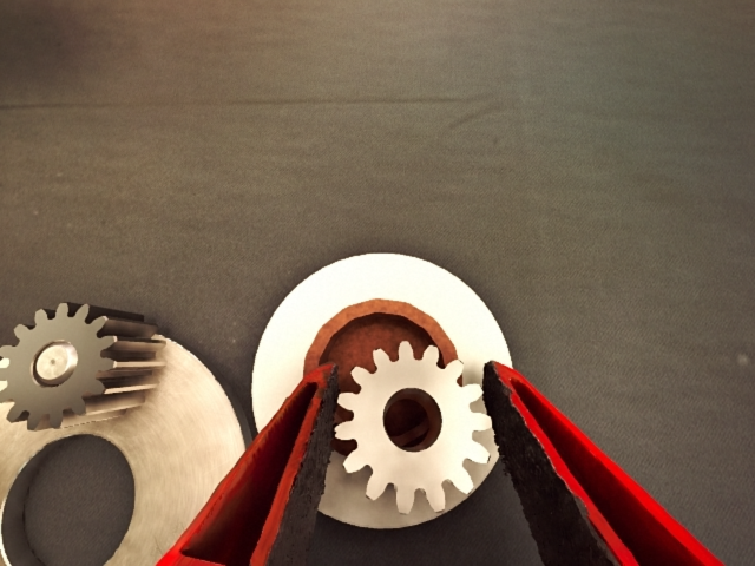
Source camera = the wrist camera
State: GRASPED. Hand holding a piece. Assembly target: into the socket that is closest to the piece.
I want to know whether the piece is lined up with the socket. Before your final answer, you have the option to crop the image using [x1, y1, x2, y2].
[160, 116, 610, 566]
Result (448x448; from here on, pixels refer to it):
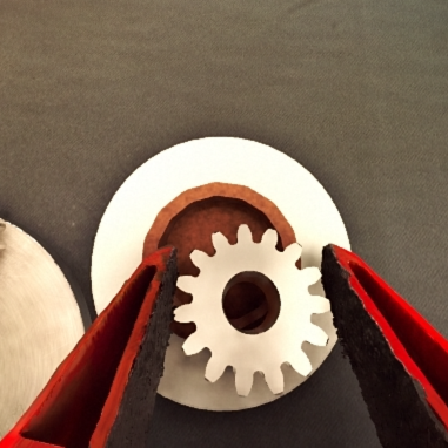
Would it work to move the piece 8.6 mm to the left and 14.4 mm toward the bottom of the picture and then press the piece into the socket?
No. That move goes the wrong way. Swing the piece's back end 12.6° toward the bottom of the picture, pivoting on its leading end. Move the piece 8.6 mm to the left and 14.4 mm toward the top of the picture. Then guide it straight in.
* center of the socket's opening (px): (220, 260)
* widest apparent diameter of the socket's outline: 135 px
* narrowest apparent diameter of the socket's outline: 129 px
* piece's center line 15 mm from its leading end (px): (248, 303)
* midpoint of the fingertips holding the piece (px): (247, 272)
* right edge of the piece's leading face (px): (308, 305)
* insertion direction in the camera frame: [0.03, 0.24, 0.97]
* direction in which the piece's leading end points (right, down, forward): [0.03, 0.45, 0.89]
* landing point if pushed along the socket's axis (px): (244, 302)
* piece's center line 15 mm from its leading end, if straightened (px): (248, 315)
